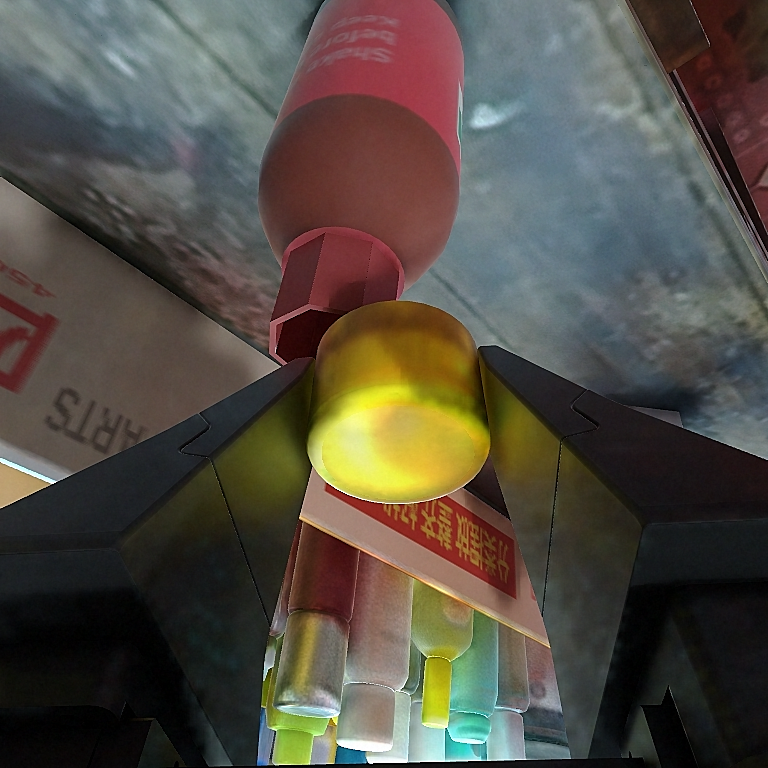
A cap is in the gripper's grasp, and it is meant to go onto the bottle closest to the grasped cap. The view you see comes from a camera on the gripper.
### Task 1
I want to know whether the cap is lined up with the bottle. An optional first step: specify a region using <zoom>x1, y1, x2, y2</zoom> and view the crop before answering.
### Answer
<zoom>130, 210, 540, 620</zoom>
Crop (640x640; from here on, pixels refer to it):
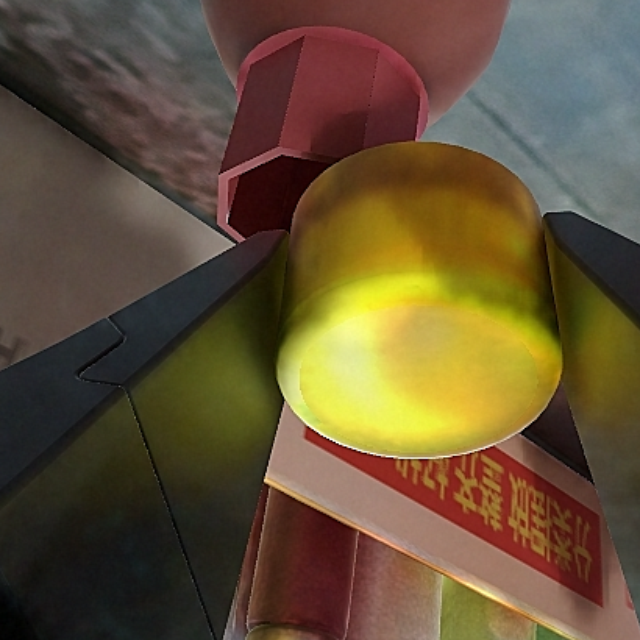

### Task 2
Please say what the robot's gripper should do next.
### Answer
Tilt the cap's tail end 4° to the left and 8° away from the viewer, pivoting on its leading end. Shift the cap 15.2 mm to the left and 6.4 mm away from the viewer. Then guide it straight on.
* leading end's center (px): (416, 231)
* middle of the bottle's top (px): (309, 217)
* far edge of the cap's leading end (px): (400, 312)
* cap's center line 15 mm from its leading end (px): (417, 313)
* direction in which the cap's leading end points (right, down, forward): [0.01, -0.71, 0.70]
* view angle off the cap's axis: 43°
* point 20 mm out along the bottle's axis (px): (286, 332)
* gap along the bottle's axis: 4.9 mm
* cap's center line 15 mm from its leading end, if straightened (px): (407, 322)
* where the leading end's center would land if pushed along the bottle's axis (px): (419, 205)
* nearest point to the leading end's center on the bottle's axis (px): (304, 243)
